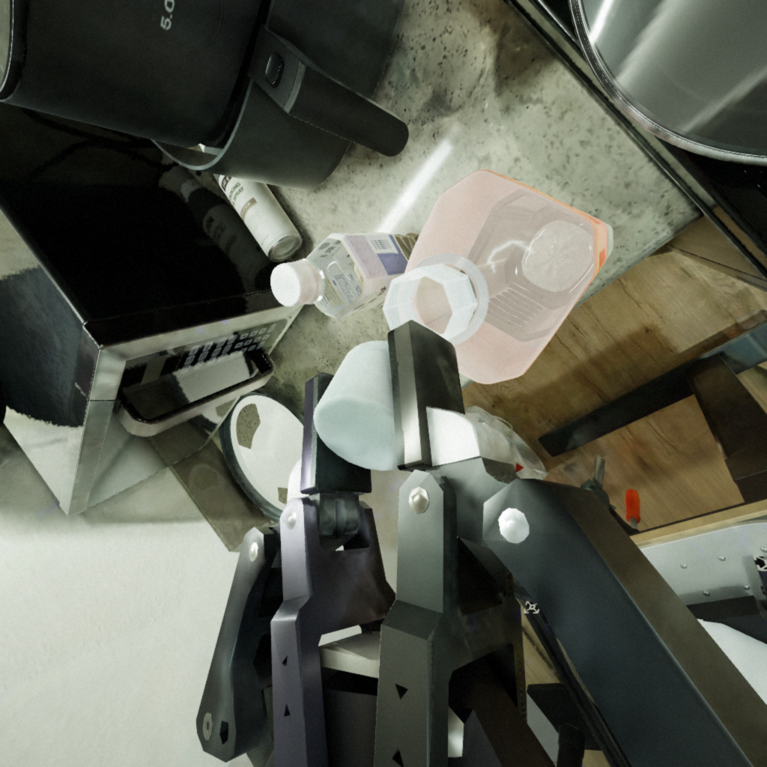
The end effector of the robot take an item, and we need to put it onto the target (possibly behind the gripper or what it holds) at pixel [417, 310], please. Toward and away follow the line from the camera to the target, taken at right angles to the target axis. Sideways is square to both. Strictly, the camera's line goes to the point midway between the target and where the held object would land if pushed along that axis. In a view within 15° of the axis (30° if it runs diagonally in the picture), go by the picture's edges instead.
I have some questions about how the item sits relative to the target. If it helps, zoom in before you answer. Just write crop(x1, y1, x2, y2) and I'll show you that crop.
crop(290, 200, 580, 490)
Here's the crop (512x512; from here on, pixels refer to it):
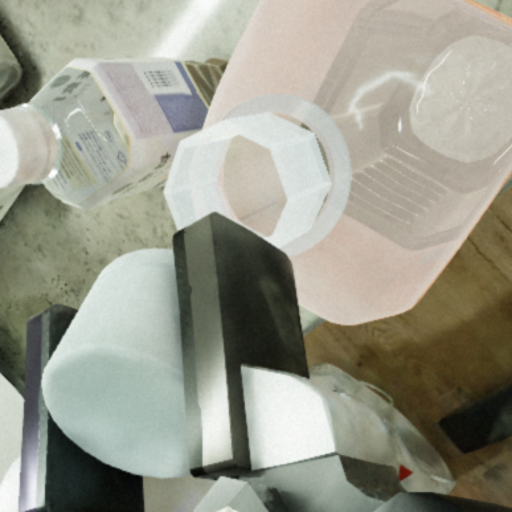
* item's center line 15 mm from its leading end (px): x=148, y=382

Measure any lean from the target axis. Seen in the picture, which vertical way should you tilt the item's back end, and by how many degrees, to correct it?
Up, 23°
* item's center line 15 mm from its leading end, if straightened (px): x=127, y=352
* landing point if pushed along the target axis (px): x=213, y=296
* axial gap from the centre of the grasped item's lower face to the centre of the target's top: 1.47 cm
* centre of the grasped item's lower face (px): x=175, y=321
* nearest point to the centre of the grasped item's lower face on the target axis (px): x=185, y=210
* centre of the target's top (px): x=225, y=195
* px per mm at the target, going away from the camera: 4.9

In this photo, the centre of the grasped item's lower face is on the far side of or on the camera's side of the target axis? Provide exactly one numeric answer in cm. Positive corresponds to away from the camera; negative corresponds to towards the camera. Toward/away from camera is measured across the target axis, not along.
1.25

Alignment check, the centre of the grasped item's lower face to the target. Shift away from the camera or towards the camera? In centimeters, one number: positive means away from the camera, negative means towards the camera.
-1.25
